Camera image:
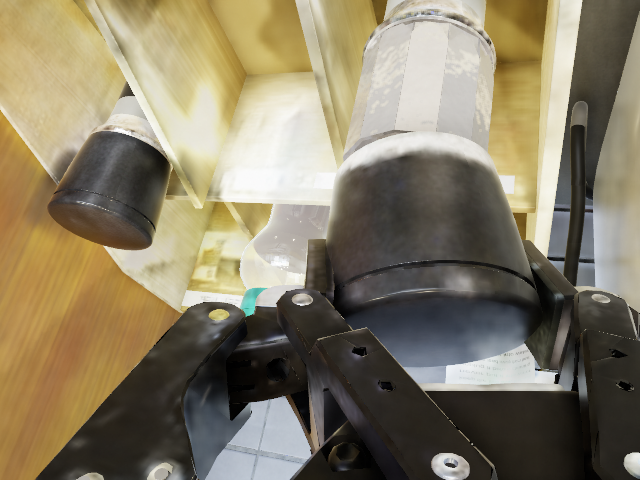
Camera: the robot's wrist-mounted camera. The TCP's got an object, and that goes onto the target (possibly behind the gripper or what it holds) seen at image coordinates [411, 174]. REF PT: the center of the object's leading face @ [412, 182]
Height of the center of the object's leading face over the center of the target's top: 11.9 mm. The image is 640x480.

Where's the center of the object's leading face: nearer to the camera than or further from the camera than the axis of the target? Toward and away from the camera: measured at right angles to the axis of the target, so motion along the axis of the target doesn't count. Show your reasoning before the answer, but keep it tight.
Leading end at [412, 182], target at [411, 174]
Gap along the axis ≈ 11.9 mm
Pushed straight on, it lands at [417, 151]
Its miss has a component of 23.4 px nearer to the camera
Scale that way ≈ 1.69 px/mm
Offset = 23.4 / 1.69 = 13.8 mm
Final answer: nearer

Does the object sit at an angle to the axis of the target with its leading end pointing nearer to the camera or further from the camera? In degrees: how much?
further, 3°

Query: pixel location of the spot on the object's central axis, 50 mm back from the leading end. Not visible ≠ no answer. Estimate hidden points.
[426, 333]

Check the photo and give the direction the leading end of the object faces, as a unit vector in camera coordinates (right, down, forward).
[0.01, -0.87, 0.48]

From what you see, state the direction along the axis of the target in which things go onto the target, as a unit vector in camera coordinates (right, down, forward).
[0.20, -0.89, 0.42]

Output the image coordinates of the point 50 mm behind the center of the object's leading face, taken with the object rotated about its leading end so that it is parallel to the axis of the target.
[390, 333]
